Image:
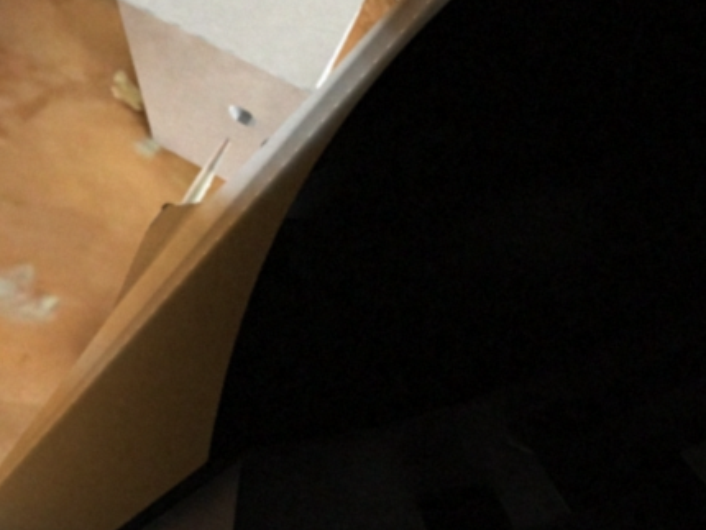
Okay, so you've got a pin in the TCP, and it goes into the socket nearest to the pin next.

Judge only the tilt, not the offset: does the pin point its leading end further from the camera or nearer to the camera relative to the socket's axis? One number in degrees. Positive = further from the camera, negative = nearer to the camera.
2.6
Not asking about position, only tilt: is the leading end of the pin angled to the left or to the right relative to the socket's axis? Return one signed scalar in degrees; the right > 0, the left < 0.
-0.2
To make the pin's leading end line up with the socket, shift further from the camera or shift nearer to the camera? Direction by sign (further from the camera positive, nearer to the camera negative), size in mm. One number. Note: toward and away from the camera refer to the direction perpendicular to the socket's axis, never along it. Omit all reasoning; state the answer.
-1.6
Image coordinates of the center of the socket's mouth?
(242, 116)
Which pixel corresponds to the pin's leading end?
(228, 138)
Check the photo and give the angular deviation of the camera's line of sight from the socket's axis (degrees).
64.4 degrees
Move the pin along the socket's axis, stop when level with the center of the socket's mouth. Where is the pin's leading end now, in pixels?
(240, 118)
